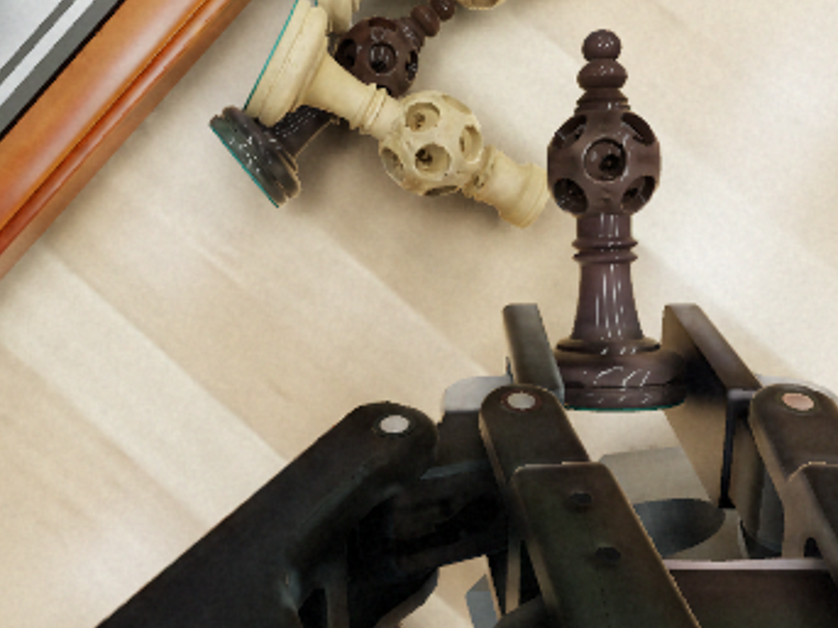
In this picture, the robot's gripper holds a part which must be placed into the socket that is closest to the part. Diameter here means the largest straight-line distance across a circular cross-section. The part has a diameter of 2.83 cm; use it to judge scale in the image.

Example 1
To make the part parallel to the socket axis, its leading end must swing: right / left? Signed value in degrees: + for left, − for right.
-14
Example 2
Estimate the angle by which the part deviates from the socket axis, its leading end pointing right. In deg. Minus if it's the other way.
-14
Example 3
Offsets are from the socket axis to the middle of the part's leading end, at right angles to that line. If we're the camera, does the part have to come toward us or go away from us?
away from us
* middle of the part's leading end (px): (608, 399)
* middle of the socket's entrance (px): (645, 528)
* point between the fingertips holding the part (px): (597, 345)
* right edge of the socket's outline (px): (724, 511)
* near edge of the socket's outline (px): (654, 559)
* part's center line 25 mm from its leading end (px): (603, 264)
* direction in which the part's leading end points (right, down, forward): [0.02, 1.00, -0.04]
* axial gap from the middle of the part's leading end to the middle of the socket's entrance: 27 mm
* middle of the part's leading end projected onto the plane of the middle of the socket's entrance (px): (649, 539)
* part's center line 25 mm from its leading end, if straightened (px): (570, 269)
